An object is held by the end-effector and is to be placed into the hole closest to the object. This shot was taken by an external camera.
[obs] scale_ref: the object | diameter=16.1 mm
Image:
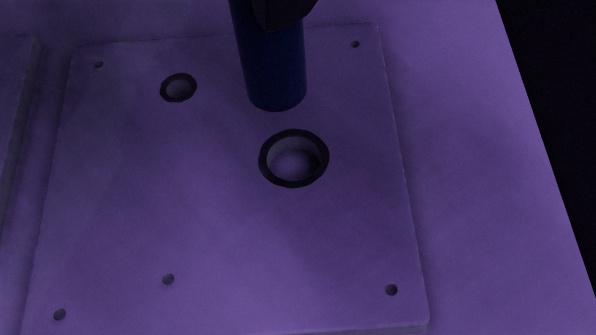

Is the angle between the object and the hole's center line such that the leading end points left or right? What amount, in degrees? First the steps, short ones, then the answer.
Leading end at (277,88)
20 mm back along its center line: (269,35)
If it were straight, that would be at (270,34)
The difference has a component of 0.7 px left
At about 4.24 px/mm, that's 0.7 / 4.24 = 0.2 mm
Its top leans asin(0.2 / 20) = 1° that way, so its leading end points right
=> Right, 1°
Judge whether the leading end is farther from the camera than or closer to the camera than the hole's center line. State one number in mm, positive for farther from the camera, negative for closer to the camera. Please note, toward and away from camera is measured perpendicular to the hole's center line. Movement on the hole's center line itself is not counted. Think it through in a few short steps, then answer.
Leading end at (277,88), hole at (293,157)
Gap along the axis ≈ 33.1 mm
Pushed straight in, it lands at (285,157)
Its miss has a component of 1.1 px farther from the camera
Scale that way ≈ 2.69 px/mm
Offset = 1.1 / 2.69 = 0.4 mm
=> 0.4
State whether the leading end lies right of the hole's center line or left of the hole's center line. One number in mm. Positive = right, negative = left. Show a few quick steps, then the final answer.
Leading end at (277,88), hole at (293,157)
Gap along the axis ≈ 33.1 mm
Pushed straight in, it lands at (285,157)
Its miss has a component of 8.3 px left
Scale that way ≈ 3.23 px/mm
Offset = 8.3 / 3.23 = 2.6 mm
=> -2.6
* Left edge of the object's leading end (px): (246,92)
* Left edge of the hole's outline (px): (266,160)
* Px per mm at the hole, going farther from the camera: 2.7
